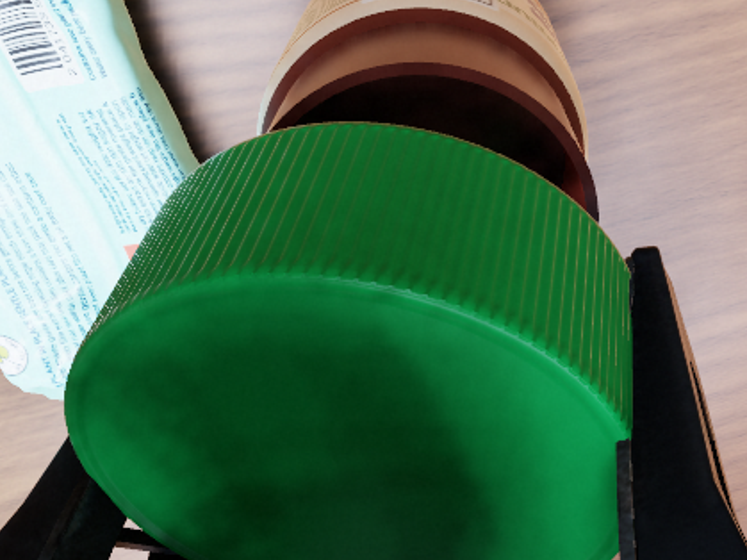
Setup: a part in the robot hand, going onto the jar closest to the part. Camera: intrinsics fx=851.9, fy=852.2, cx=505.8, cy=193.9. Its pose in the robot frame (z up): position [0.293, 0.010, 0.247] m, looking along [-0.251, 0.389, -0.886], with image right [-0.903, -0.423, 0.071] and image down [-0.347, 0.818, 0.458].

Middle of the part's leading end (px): (393, 326)
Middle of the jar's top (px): (422, 232)
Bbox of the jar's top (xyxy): [240, 63, 596, 372]
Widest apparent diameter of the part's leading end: 503 px
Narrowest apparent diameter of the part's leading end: 339 px
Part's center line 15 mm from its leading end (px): (370, 416)
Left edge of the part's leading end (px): (150, 290)
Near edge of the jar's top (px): (433, 61)
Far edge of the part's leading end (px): (394, 468)
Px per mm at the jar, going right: 6.1
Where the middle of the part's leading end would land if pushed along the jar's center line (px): (401, 232)
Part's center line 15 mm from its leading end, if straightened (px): (388, 399)
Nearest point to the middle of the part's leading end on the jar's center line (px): (419, 326)

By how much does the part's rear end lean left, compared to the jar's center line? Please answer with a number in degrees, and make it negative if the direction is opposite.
8

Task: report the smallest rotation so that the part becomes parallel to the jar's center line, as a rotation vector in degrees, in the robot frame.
[14, -4, 0]

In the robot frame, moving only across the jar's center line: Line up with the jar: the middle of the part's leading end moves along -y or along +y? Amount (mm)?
1 mm -y

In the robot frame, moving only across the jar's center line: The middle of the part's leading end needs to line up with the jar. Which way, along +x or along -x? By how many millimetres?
3 mm -x

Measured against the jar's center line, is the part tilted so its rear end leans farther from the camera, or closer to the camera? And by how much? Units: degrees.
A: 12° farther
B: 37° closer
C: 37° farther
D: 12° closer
A

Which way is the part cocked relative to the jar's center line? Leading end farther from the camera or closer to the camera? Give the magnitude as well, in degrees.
12° closer

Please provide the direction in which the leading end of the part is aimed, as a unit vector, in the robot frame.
[-0.06, -0.24, -0.97]
